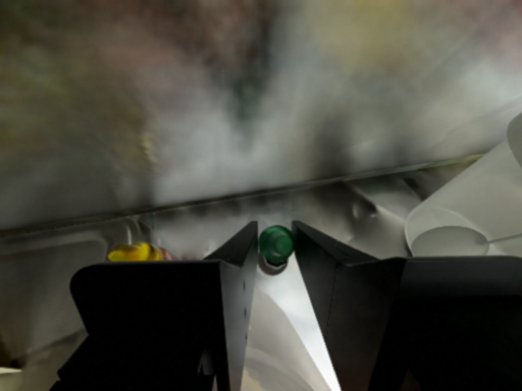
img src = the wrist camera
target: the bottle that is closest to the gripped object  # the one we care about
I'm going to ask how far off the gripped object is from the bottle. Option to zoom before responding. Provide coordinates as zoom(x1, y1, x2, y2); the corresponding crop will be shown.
zoom(190, 190, 300, 300)
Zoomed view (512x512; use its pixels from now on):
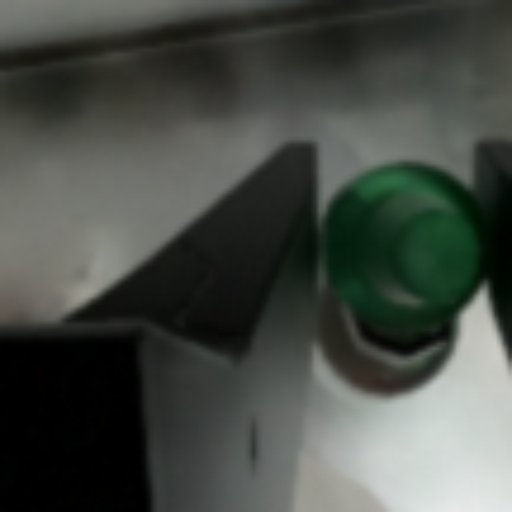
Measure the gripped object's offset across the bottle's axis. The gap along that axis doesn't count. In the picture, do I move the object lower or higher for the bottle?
Move it lower in the picture.
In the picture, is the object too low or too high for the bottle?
It's too high in the picture.
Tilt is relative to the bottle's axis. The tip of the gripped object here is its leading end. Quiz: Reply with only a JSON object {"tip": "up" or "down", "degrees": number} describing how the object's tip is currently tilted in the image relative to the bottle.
{"tip": "up", "degrees": 15}
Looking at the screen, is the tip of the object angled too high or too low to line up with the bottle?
Too high
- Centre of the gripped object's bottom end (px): (394, 241)
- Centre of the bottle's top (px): (402, 294)
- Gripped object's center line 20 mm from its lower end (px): (410, 247)
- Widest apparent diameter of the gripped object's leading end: 158 px
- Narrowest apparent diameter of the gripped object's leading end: 151 px
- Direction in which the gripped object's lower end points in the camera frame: [-0.01, 0.22, 0.97]
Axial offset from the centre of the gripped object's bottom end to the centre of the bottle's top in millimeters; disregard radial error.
Hard to tell when looking along the axis: roughly 0 to 12 mm. A look from the side would settle it.
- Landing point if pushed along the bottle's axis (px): (390, 250)
